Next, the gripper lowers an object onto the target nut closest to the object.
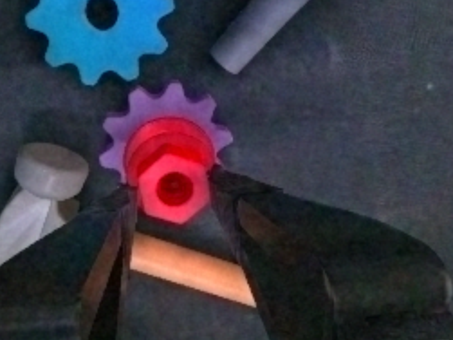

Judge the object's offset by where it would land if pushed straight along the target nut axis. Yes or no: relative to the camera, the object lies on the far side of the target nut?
Yes
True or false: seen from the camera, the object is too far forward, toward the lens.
False
